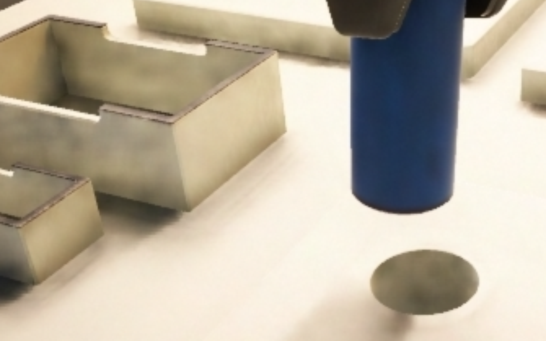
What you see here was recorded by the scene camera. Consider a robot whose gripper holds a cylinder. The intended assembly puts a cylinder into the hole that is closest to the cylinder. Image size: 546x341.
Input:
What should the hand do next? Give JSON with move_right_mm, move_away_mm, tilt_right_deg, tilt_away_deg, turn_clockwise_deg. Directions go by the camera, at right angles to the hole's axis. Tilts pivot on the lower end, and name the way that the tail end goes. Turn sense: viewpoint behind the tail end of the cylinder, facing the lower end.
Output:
{"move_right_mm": 2.9, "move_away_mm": -3.9, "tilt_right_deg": -4, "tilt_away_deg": -3, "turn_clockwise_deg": 0}

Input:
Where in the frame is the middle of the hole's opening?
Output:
(424,280)

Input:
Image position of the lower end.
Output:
(402,191)

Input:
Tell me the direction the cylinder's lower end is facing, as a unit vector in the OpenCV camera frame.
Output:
[-0.05, 0.86, 0.50]

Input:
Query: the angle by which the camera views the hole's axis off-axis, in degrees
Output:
53.6

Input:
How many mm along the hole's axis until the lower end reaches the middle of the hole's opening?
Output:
14.3 mm

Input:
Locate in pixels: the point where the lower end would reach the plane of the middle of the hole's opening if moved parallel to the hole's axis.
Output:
(405,266)

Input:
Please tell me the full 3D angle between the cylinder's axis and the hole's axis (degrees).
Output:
4.5

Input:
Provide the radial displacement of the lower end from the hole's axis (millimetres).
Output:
4.9
